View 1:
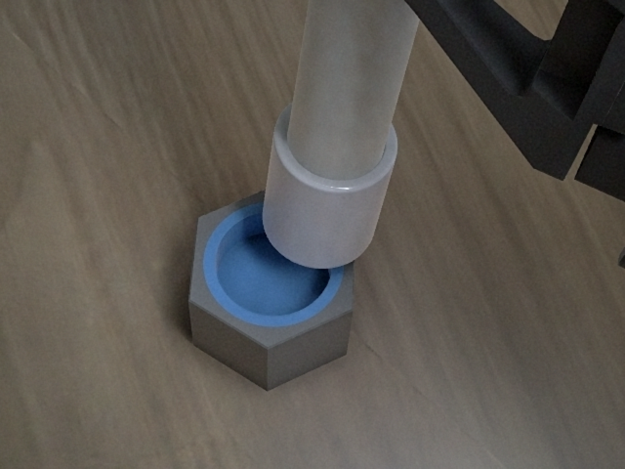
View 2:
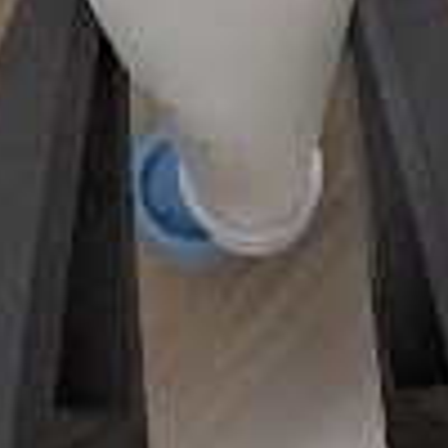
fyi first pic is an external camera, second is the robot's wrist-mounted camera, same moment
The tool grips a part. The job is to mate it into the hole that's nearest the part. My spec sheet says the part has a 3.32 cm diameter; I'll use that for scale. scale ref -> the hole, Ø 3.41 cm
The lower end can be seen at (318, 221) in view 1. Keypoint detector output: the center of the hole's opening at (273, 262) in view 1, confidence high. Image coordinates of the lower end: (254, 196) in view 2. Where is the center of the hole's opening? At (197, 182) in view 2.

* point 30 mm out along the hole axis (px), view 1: (274, 211)
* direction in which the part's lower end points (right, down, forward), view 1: [-0.11, 0.51, 0.85]
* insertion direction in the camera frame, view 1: [-0.04, 0.48, 0.88]
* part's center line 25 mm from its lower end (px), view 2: (252, 182)
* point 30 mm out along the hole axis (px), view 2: (177, 158)
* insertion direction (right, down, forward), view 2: [0.10, 0.38, 0.92]
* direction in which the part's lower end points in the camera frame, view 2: [0.02, 0.35, 0.94]
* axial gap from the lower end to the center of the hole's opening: 4 mm
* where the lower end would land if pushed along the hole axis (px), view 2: (255, 199)
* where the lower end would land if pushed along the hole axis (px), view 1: (317, 227)
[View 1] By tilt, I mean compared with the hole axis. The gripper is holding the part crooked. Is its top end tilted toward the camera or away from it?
away
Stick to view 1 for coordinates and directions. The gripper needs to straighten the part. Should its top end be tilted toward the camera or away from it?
toward
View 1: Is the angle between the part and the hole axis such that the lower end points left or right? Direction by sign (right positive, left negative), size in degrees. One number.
-4
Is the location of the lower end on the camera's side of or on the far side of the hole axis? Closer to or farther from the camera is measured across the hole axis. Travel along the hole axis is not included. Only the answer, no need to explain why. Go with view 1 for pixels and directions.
far side
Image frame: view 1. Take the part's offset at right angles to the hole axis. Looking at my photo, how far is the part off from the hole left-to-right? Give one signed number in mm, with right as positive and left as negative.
+12 mm
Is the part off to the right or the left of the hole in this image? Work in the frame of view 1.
The right
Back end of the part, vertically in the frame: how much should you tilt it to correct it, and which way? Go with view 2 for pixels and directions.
2°, up
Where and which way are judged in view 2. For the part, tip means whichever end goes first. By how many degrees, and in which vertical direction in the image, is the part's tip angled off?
2° up
